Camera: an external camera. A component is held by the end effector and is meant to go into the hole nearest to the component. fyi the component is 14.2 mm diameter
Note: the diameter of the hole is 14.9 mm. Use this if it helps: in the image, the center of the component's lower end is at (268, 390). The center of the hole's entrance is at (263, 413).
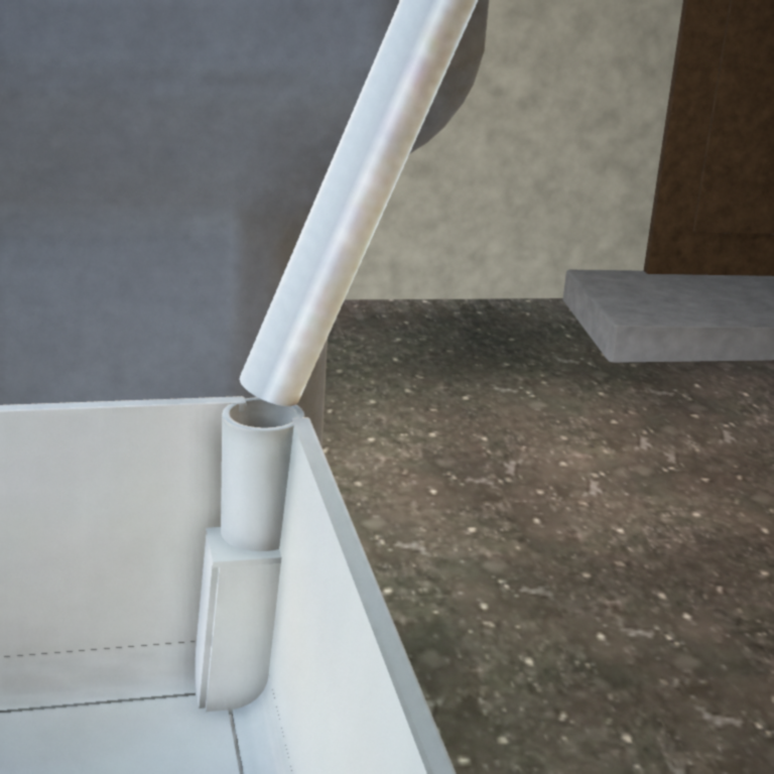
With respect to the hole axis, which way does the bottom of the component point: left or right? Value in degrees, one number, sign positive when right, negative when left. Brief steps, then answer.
Bottom at (268, 390)
50 mm back along its center line: (356, 188)
If it were straight, that would be at (274, 170)
The difference has a component of 83.2 px right
At about 4.76 px/mm, that's 83.2 / 4.76 = 17.5 mm
Its top leans asin(17.5 / 50) = 20° that way, so its bottom points left
Answer: -20

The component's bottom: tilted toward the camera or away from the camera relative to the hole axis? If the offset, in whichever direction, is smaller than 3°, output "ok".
ok

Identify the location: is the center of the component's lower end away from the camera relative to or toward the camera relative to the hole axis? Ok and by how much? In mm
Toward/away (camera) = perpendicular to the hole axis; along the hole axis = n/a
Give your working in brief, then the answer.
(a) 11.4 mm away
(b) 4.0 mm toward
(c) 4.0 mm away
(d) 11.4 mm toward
Bottom at (268, 390), hole at (263, 413)
Gap along the axis ≈ 3.8 mm
Pushed straight in, it lands at (268, 405)
Its miss has a component of 7.3 px away from the camera
Scale that way ≈ 1.83 px/mm
Offset = 7.3 / 1.83 = 4.0 mm
Answer: c

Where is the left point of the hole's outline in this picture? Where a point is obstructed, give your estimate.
(229, 412)

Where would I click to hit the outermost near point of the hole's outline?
(263, 427)

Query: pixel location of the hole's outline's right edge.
(297, 413)

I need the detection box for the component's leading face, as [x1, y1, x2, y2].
[239, 374, 298, 406]

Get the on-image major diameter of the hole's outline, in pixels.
67 px

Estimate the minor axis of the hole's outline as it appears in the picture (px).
28 px

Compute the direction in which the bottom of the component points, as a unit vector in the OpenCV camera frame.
[-0.40, 0.86, 0.32]

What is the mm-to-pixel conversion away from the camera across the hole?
1.9

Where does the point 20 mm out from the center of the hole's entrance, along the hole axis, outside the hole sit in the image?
(265, 329)

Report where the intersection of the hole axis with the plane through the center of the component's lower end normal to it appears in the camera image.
(263, 397)

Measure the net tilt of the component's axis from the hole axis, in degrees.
20°

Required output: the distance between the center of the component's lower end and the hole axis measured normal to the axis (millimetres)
4.1 mm
